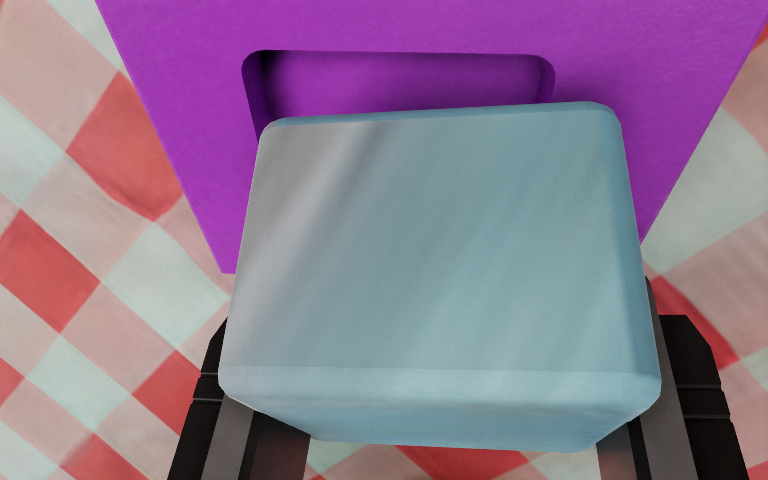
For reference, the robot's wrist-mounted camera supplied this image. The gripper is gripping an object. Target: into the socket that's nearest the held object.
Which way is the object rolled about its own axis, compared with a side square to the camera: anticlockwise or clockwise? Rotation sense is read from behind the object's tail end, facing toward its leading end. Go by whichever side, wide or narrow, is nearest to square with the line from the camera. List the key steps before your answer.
Across its leading end, its midline runs from x=299, y=201 to x=591, y=193
Square to the camera, that would run from x=297, y=197 to x=589, y=198
So it's rolled about 4° anticlockwise
=> anticlockwise
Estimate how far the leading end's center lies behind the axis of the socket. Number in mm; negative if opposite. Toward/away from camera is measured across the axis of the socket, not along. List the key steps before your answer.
Leading end at x=439, y=197, socket at x=395, y=171
Gap along the axis ≈ 10.9 mm
Pushed straight in, it lands at x=440, y=154
Its miss has a component of 18.8 px toward the viewer
Scale that way ≈ 3.65 px/mm
Offset = 18.8 / 3.65 = 5.2 mm
=> -5.2
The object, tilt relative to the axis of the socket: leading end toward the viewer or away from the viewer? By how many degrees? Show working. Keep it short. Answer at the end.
Leading end at x=439, y=197
30 mm back along its center line: x=437, y=364
If it were straight, that would be at x=437, y=351
The difference has a component of 16.9 px away from the viewer
At about 2.89 px/mm, that's 16.9 / 2.89 = 5.8 mm
Its tail end leans asin(5.8 / 30) = 11° that way, so its leading end points toward the viewer
=> 11 deg toward
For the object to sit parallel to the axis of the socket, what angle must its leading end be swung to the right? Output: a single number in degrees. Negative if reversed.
1
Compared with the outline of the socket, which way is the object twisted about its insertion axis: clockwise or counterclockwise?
It's twisted counterclockwise.
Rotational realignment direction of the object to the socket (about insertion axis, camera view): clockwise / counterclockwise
clockwise
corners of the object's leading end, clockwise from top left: x=248, y=112, x=627, y=90, x=569, y=255, x=331, y=258
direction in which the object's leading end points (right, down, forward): [0.05, -0.90, 0.43]
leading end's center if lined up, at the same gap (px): x=392, y=214
